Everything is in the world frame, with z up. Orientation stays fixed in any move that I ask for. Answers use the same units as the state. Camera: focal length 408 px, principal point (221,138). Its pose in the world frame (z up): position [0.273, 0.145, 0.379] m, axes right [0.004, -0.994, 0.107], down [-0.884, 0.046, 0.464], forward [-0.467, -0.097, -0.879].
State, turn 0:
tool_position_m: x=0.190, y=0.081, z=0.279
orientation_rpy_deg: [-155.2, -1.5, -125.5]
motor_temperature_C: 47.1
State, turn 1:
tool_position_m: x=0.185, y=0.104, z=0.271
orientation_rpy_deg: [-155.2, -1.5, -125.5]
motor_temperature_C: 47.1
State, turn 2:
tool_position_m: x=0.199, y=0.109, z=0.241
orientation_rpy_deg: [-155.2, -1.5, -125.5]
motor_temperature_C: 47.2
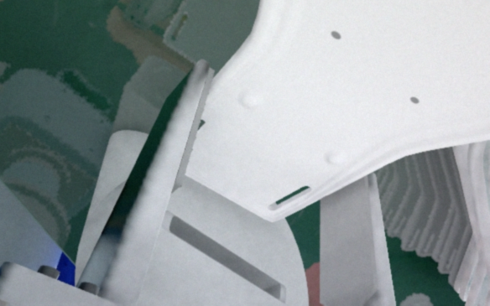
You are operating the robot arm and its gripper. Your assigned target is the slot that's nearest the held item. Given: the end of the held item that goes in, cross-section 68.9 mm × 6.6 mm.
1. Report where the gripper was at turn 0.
x=0.190, y=0.081, z=0.279

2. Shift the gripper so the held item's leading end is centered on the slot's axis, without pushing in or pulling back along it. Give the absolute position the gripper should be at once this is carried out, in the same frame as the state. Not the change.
x=0.176, y=0.094, z=0.257
